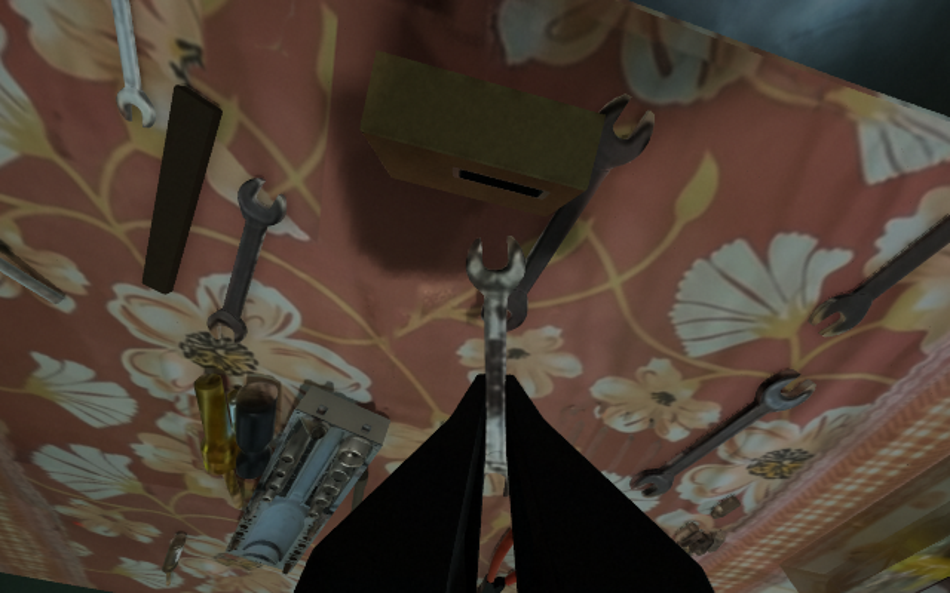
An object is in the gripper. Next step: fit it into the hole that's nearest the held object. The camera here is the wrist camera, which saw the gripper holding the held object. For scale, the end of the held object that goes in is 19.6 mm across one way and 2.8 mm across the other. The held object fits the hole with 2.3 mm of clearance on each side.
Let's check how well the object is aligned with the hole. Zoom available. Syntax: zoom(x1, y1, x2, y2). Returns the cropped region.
zoom(360, 120, 700, 460)
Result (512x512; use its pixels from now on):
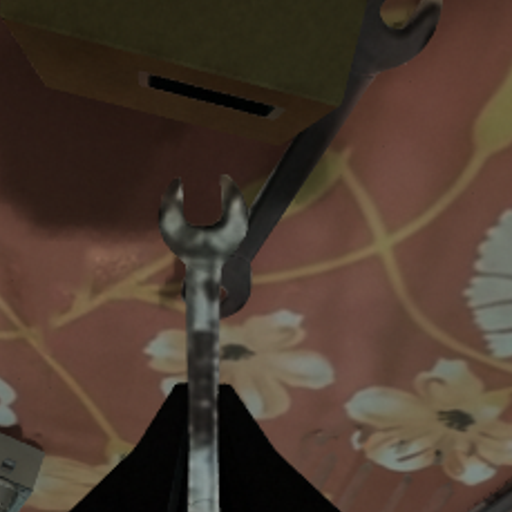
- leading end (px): (202, 174)
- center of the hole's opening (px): (210, 96)
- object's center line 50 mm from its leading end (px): (201, 387)
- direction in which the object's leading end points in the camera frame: [-0.01, -0.97, -0.23]
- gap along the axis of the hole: 13.0 mm
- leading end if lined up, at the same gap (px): (194, 163)
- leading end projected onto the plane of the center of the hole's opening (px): (216, 114)
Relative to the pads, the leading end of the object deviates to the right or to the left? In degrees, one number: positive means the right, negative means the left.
0.3
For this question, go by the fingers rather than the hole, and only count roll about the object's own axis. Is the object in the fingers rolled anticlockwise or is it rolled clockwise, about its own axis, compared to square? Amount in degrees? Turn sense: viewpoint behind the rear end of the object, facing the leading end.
anticlockwise, 1.2°
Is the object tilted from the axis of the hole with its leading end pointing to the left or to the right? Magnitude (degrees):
left, 13.2°
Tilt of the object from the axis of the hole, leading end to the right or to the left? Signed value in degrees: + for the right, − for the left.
-13.2
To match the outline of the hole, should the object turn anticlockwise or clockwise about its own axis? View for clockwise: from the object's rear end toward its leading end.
clockwise
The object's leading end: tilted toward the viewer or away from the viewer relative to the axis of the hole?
toward
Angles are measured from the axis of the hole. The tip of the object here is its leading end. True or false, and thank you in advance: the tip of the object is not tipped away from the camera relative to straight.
True
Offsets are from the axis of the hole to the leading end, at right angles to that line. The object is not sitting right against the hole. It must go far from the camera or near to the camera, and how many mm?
Near to the camera, by 10.6 mm.
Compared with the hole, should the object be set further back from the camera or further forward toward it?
Further forward
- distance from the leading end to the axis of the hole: 10.8 mm
